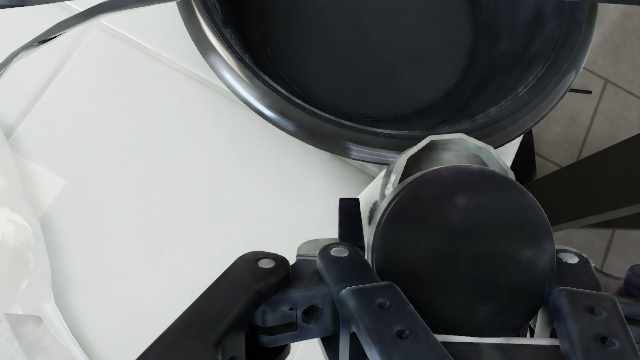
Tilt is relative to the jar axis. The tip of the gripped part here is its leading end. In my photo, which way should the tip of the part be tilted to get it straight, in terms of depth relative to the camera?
Toward the camera
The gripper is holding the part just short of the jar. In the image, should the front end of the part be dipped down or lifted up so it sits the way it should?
down
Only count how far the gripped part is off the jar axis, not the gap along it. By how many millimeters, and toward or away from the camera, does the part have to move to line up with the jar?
12.1 mm away from the camera.
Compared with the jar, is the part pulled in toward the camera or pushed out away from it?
Pulled in
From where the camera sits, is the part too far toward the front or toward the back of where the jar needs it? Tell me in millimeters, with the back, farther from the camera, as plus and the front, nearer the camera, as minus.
-12.1 mm
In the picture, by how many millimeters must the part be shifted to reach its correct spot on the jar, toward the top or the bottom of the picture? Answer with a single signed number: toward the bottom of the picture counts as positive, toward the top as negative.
-13.3 mm
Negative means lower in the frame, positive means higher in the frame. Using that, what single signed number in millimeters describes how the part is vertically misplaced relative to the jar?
-13.3 mm
